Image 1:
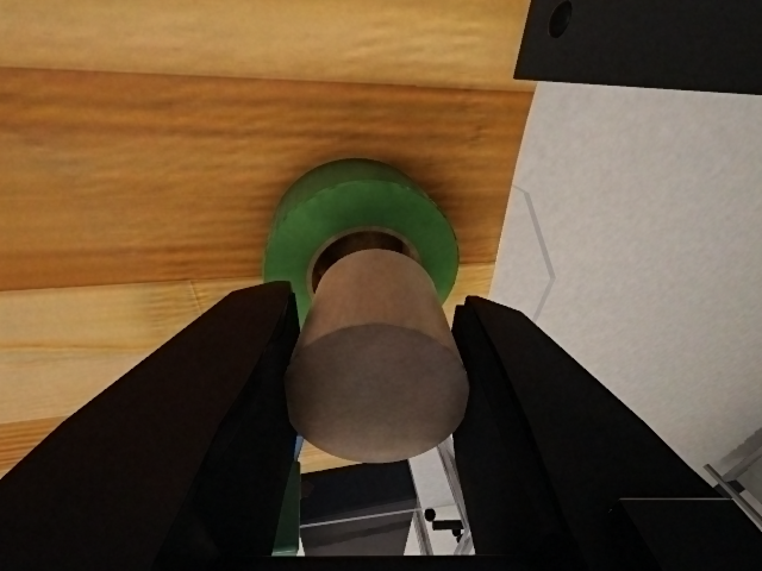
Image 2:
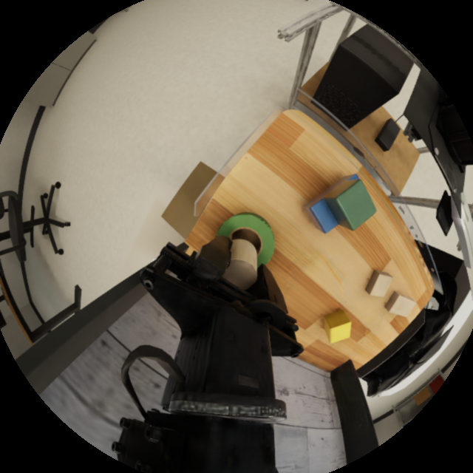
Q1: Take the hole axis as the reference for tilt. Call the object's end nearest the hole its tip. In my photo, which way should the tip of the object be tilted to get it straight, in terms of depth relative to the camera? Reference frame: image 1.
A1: Toward the camera

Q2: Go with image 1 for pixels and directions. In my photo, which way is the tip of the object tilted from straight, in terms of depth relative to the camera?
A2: Away from the camera

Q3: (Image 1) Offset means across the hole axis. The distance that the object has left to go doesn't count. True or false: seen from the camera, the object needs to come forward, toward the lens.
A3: False

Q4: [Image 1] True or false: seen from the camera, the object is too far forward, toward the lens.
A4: True

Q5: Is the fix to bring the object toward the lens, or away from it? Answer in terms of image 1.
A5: Away from the lens, 4 mm.

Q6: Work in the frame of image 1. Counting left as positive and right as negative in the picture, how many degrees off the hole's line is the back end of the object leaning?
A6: 8°

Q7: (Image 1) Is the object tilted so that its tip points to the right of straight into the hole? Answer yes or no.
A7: yes
